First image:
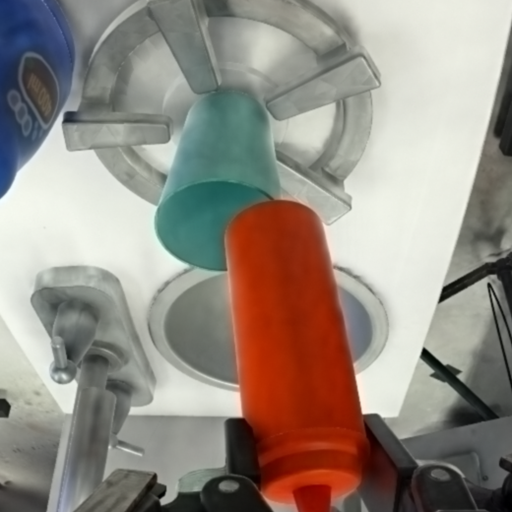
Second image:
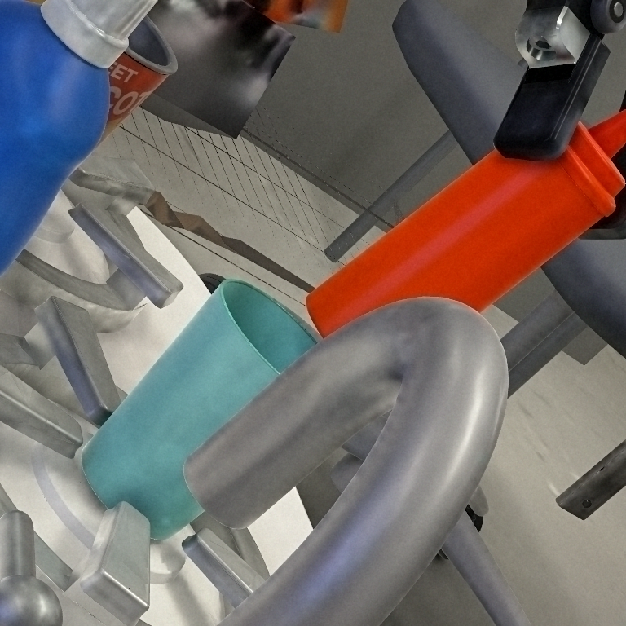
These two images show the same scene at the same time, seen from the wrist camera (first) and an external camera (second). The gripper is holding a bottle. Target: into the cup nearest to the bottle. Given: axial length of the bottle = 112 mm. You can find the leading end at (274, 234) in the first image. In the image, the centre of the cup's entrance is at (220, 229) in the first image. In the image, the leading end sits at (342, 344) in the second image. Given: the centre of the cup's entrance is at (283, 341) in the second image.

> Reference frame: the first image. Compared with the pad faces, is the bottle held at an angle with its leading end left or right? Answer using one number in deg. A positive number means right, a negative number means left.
-1

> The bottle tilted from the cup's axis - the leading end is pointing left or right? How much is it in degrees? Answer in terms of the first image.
Left, 7°

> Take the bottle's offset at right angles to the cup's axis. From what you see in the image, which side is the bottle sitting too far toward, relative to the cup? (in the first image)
The right

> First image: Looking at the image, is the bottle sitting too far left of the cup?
No

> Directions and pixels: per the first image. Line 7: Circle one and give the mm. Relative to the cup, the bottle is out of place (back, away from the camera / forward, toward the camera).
Forward, toward the camera, 5.9 mm
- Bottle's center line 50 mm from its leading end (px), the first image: (293, 354)
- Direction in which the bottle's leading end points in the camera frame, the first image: [-0.05, -0.87, 0.49]
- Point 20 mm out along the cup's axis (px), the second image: (332, 294)
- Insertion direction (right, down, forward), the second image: [-0.69, 0.67, 0.28]
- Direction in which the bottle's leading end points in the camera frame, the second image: [-0.77, 0.60, 0.22]
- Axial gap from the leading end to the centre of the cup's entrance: 7.2 mm
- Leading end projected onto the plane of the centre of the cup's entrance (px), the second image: (325, 360)
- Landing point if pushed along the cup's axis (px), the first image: (274, 220)

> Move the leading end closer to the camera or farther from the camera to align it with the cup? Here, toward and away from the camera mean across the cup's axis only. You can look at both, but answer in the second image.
Closer

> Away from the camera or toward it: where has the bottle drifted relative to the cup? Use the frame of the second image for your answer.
Away from it

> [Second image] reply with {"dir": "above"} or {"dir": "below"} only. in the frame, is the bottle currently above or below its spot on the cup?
{"dir": "below"}

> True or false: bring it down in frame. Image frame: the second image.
False
